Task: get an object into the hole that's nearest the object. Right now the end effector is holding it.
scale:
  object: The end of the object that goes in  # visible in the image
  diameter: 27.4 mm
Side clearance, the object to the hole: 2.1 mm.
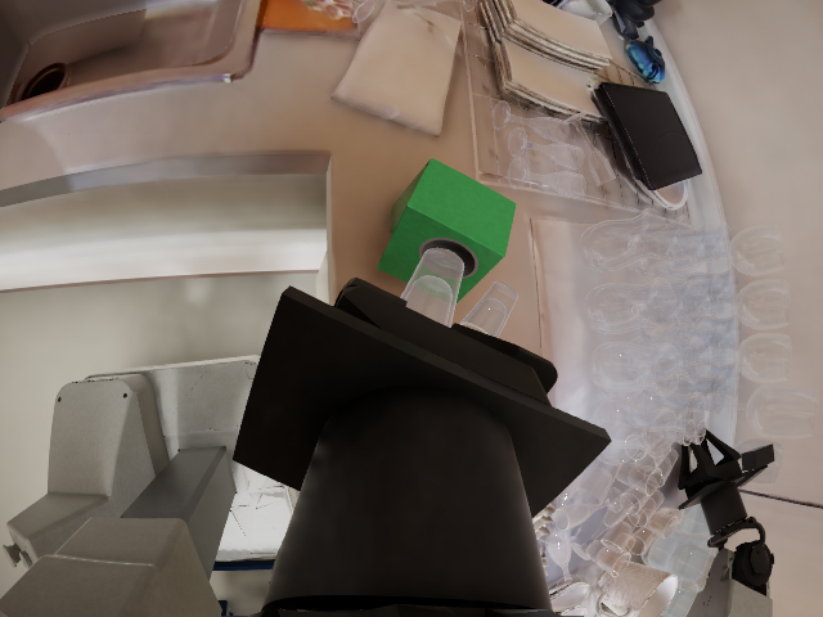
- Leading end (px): (444, 260)
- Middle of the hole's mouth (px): (448, 259)
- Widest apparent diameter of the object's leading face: 43 px
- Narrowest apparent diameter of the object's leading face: 24 px
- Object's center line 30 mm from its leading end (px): (427, 304)
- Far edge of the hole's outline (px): (442, 274)
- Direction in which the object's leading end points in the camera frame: [0.34, -0.84, 0.43]
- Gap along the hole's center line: 2.2 mm
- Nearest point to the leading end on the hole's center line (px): (447, 262)
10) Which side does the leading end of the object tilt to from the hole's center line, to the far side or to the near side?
Near side
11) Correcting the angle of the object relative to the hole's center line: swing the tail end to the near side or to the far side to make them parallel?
Near side
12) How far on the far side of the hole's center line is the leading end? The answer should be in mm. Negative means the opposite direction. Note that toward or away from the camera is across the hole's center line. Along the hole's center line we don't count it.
-0.5
